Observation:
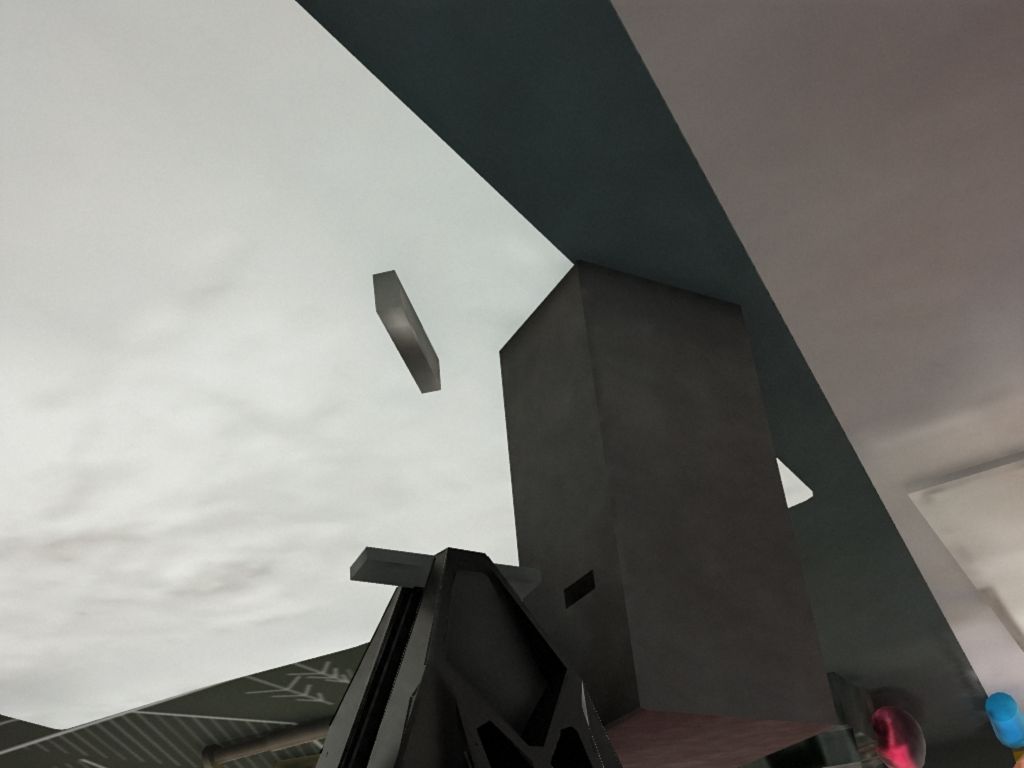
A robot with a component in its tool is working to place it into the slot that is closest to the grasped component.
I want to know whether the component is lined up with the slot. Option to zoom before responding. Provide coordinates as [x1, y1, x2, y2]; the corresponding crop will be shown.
[260, 398, 630, 768]
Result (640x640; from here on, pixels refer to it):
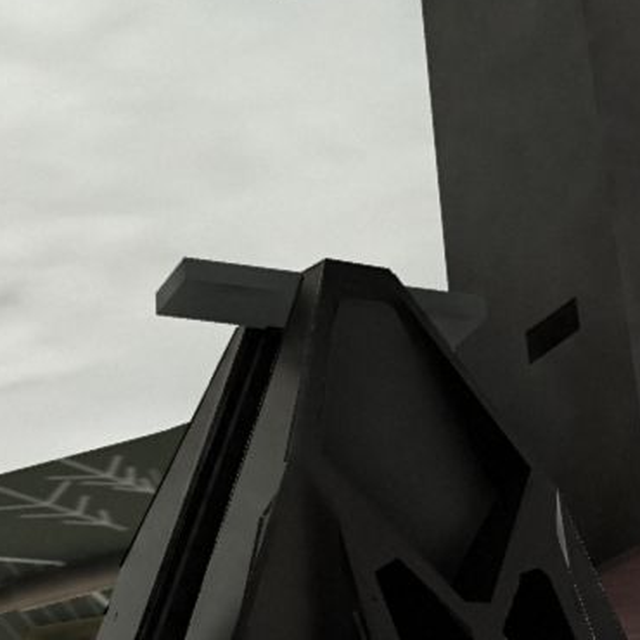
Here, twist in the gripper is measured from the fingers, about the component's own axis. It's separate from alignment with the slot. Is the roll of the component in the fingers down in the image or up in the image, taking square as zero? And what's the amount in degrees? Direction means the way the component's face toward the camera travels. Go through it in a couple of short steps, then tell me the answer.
Across its leading end, its midline runs from (467, 313) to (470, 335)
Square in the fingers, that would run from (467, 313) to (470, 335)
So it's rolled about 0°
=> 0°
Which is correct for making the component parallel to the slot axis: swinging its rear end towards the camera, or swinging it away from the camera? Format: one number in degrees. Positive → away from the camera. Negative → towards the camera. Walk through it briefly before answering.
If it were straight, the component would be seen about 61° from end-on
It's seen about 60° from end-on
Its rear end leans 61 - 60 = 1° towards the camera, so its leading end points away from the camera
=> 1
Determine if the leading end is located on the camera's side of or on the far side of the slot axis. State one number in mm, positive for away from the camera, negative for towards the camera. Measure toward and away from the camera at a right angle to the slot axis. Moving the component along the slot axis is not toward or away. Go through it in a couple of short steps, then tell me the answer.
Leading end at (468, 324), slot at (552, 330)
Gap along the axis ≈ 5.7 mm
Pushed straight in, it lands at (535, 333)
Its miss has a component of 16.0 px away from the camera
Scale that way ≈ 7.08 px/mm
Offset = 16.0 / 7.08 = 2.3 mm
=> 2.3
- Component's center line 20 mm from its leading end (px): (214, 293)
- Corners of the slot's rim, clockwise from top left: (525, 332), (575, 295), (580, 329), (529, 365)
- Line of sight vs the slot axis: 59°
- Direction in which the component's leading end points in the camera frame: [0.87, 0.18, 0.46]
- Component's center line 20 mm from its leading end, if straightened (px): (213, 290)
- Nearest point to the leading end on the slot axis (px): (484, 321)
